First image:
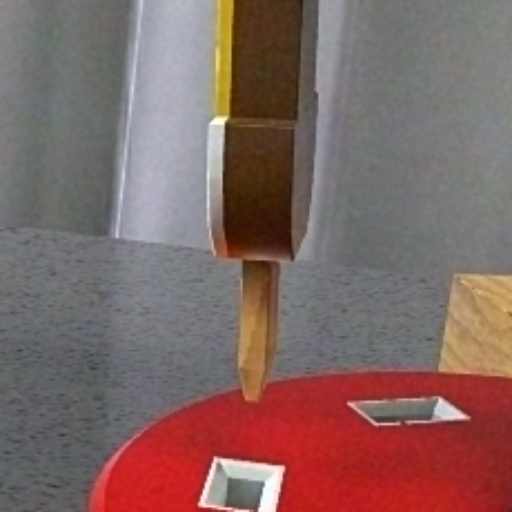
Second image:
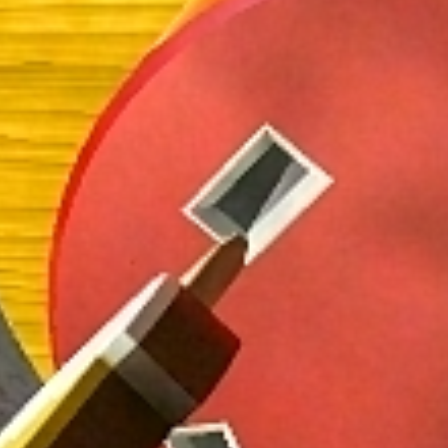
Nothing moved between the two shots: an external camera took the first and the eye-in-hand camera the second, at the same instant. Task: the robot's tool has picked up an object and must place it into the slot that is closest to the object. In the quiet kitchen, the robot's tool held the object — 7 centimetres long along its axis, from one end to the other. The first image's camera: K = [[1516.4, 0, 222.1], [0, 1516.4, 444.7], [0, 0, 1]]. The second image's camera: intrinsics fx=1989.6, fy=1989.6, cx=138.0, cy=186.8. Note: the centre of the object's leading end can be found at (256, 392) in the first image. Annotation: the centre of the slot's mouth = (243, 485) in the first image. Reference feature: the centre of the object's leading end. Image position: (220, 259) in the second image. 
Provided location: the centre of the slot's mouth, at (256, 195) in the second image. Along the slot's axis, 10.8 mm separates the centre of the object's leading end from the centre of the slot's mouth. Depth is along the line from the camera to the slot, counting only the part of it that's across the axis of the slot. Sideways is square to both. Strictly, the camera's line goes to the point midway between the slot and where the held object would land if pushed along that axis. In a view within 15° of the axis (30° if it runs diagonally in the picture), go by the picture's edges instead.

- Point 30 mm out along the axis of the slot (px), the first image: (273, 215)
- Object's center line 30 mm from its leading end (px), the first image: (267, 106)
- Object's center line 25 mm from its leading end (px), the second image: (97, 416)
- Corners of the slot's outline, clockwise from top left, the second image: (268, 137), (317, 179), (244, 251), (196, 211)
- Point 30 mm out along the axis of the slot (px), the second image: (134, 389)
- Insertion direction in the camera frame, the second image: [0.37, -0.52, 0.77]
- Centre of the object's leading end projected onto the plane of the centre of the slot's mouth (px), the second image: (259, 196)
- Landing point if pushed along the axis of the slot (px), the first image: (246, 485)

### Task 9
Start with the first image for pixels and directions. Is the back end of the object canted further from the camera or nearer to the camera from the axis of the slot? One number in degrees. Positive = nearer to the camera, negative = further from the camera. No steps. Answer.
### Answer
-1

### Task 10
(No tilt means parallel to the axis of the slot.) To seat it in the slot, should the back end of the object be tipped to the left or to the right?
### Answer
right

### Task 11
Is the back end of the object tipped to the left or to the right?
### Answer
left

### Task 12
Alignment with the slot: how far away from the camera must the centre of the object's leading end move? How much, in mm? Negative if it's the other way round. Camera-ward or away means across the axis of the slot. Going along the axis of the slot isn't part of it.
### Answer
-0.2
